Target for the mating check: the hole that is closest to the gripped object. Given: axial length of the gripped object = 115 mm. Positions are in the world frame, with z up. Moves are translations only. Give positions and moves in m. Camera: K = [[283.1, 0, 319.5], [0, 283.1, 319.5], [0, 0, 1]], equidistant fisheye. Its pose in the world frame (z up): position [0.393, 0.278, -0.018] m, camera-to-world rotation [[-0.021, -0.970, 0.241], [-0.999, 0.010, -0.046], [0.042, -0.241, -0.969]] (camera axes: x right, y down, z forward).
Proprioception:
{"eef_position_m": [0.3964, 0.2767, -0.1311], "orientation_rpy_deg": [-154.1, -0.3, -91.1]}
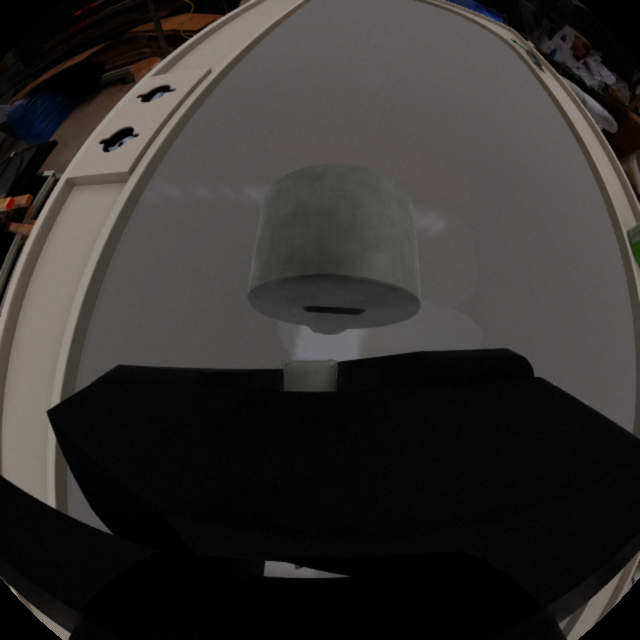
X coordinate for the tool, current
0.3964 m

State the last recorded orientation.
[-154.1, -0.3, -91.1]

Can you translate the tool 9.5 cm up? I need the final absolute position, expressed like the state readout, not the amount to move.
[0.3964, 0.2767, -0.0361]
